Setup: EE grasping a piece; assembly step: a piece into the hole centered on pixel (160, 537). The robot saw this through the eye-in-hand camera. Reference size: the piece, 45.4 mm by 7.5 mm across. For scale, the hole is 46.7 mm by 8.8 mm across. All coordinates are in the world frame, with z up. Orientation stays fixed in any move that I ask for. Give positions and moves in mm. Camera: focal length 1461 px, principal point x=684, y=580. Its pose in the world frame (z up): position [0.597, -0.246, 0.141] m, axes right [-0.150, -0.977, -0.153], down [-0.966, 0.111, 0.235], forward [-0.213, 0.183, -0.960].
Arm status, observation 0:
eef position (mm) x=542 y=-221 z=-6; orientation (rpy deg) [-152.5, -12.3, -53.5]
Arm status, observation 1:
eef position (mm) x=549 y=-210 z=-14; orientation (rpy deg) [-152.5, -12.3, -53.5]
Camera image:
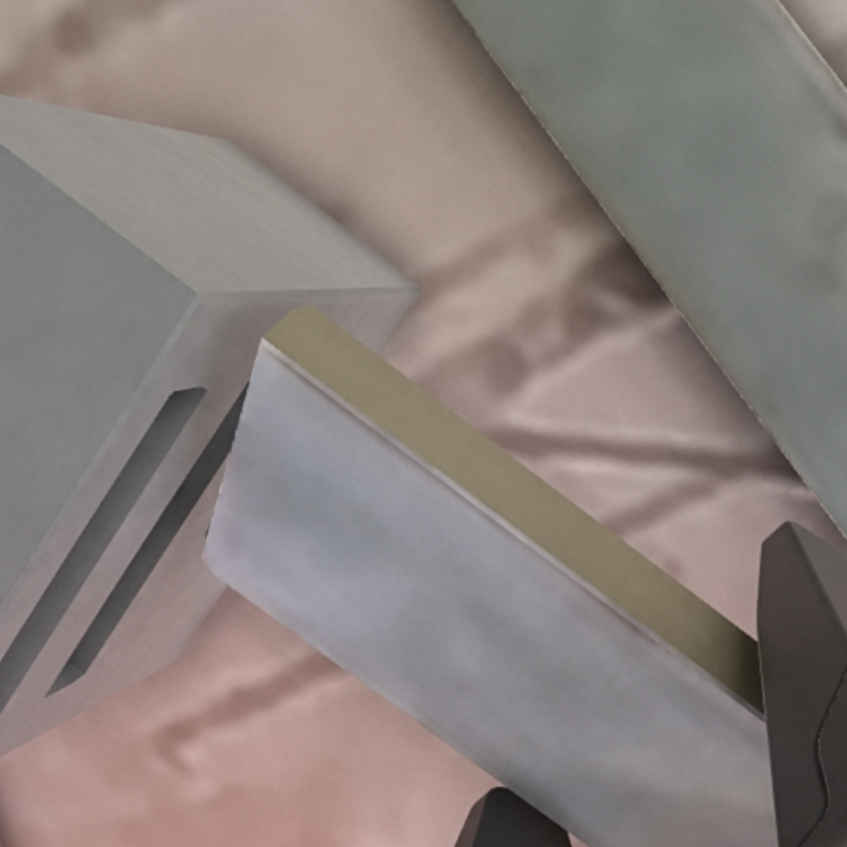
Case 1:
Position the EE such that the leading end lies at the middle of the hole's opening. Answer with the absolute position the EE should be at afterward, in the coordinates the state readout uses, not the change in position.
x=539 y=-193 z=-23
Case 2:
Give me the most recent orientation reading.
[-152.5, -12.3, -53.5]
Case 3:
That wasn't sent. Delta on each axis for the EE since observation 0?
x=7 y=11 z=-8
